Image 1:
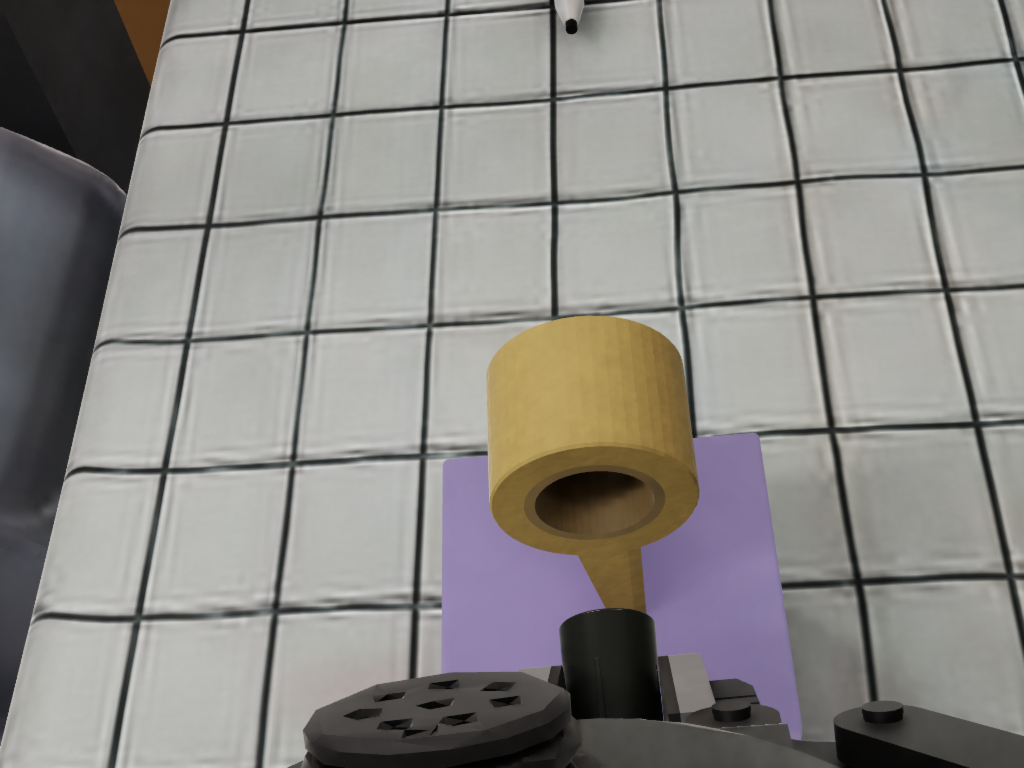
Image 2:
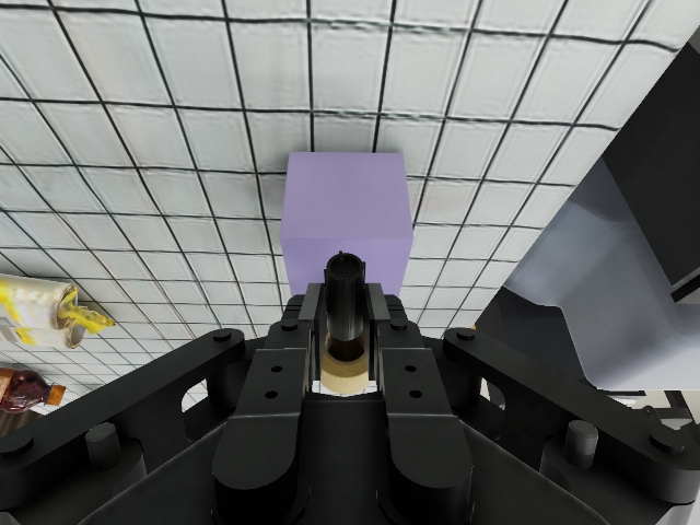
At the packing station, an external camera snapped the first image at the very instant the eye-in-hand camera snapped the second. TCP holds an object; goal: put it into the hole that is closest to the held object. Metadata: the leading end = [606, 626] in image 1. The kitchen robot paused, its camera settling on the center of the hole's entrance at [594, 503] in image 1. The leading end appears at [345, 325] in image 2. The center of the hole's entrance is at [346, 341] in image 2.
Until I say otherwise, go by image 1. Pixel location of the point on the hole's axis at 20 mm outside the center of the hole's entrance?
[602, 605]
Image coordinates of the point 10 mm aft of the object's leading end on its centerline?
[611, 684]
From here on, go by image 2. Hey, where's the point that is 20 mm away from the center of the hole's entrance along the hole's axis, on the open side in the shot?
[346, 324]
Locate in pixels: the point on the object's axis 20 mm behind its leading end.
[345, 300]
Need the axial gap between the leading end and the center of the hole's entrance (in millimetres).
25.5
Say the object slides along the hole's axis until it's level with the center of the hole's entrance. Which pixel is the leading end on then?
[345, 346]
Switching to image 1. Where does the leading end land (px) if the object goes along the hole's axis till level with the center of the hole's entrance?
[596, 494]
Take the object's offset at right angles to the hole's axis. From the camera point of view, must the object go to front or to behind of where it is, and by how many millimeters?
To behind, 3.0 mm
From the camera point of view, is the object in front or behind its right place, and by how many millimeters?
In front, 3.0 mm
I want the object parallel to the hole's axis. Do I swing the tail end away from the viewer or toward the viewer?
toward
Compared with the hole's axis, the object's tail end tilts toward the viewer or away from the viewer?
away
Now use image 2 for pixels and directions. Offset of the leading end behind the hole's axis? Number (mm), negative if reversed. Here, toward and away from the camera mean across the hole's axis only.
-2.9
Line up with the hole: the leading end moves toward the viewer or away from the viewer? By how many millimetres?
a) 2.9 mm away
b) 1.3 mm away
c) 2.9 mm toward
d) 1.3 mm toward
a
